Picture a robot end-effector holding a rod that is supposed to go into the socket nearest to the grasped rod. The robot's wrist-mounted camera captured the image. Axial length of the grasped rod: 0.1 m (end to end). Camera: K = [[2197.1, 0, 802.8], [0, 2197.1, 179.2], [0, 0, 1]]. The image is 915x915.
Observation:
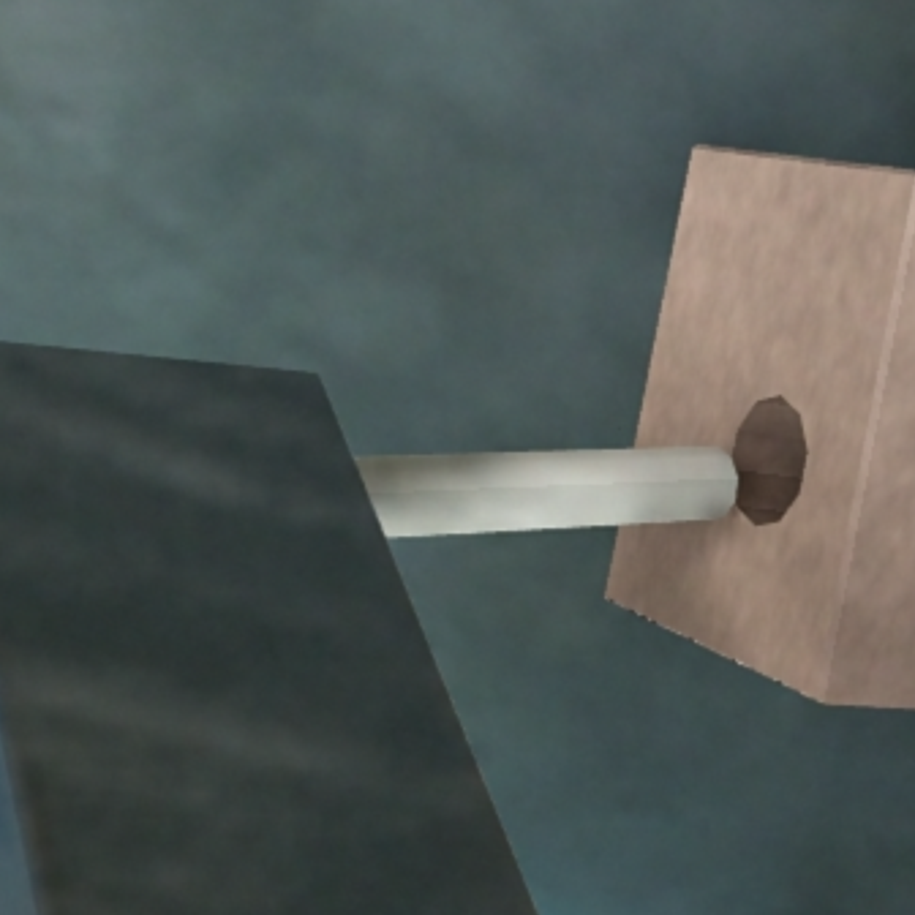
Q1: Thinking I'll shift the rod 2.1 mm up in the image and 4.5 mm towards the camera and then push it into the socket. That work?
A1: No. Tilt the rod's rear end 7° up in the image and 7° away from the camera, pivoting on its leading end. Then make that move, and push it straight in.
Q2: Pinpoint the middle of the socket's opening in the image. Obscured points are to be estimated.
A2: [767, 460]
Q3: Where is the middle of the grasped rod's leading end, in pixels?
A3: [714, 482]
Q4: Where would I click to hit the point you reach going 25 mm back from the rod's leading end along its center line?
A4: [419, 495]
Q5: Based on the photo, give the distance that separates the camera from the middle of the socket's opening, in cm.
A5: 15.9 cm
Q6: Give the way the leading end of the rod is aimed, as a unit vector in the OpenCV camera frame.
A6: [0.74, 0.06, 0.67]
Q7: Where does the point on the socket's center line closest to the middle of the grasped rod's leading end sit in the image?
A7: [752, 458]
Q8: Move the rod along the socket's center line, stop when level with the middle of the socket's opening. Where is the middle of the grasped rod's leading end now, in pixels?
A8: [729, 484]
